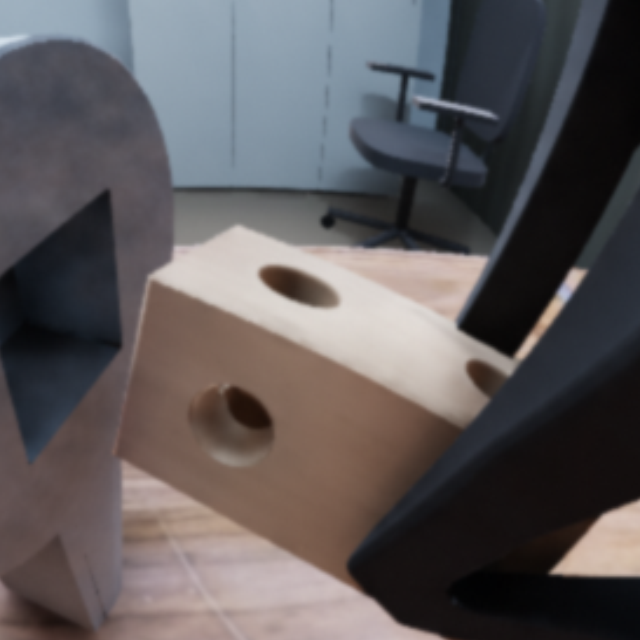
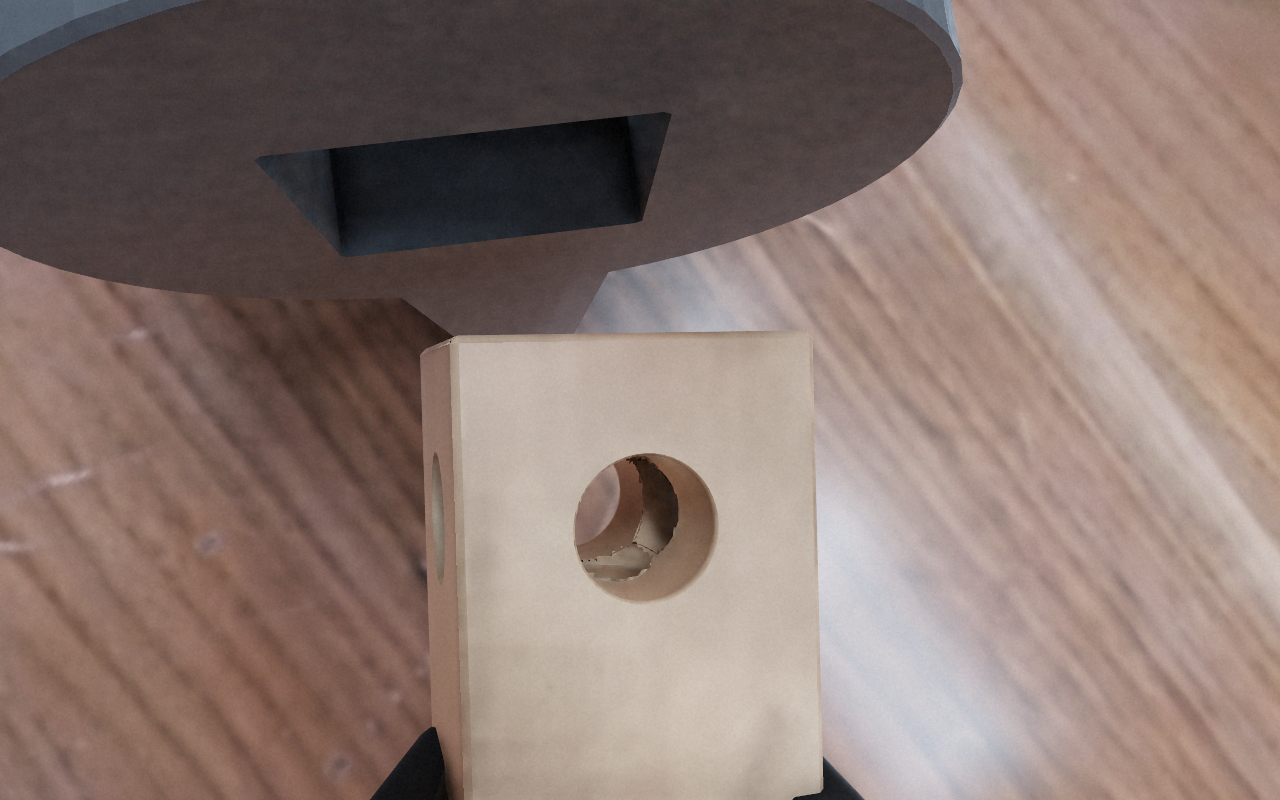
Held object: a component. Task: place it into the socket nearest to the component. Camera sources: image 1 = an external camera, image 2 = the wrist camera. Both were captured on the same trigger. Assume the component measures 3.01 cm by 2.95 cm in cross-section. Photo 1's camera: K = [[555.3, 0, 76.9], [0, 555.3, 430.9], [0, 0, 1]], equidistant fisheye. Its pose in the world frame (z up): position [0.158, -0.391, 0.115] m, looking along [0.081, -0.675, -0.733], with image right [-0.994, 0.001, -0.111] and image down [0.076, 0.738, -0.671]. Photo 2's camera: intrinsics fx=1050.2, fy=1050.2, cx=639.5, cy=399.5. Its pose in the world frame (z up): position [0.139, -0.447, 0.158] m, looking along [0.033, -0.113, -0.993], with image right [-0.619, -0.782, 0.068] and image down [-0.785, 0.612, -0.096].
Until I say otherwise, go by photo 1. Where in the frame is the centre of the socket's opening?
(69, 325)

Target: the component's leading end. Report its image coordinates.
(176, 334)

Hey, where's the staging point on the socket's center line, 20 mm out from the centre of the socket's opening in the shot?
(197, 360)

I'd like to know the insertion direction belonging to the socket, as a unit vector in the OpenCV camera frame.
[-0.86, -0.31, 0.41]

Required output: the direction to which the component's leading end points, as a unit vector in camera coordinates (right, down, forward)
[-0.81, -0.45, 0.38]

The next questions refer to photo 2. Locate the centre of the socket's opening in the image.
(482, 195)

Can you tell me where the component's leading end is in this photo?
(596, 340)

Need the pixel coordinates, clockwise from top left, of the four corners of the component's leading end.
(419, 349), (450, 335), (815, 329), (694, 344)

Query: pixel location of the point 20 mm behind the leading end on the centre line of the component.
(602, 558)

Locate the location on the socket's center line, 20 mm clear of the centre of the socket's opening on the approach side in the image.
(511, 419)

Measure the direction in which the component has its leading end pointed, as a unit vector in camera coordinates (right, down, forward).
[-0.03, -1.00, -0.02]

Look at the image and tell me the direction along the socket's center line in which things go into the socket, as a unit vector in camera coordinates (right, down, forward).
[-0.14, -0.99, 0.09]

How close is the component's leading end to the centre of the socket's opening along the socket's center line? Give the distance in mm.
13.6 mm

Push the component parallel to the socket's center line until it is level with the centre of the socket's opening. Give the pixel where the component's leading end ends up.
(576, 196)

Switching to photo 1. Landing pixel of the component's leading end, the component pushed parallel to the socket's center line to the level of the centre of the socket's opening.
(98, 313)

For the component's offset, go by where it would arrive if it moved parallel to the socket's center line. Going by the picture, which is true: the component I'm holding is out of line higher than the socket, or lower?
higher

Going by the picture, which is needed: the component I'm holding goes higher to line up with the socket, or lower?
lower

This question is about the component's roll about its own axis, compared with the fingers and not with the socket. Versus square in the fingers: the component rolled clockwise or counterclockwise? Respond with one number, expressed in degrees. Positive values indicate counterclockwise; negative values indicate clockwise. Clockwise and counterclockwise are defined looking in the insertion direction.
-13

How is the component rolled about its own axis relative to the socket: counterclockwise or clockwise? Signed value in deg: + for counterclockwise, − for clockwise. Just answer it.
-11

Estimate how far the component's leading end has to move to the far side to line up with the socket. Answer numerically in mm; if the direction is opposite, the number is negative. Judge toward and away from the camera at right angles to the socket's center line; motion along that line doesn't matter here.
-8.7

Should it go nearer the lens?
Yes

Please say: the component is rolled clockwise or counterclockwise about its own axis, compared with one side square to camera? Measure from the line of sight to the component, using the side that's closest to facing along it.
Counterclockwise
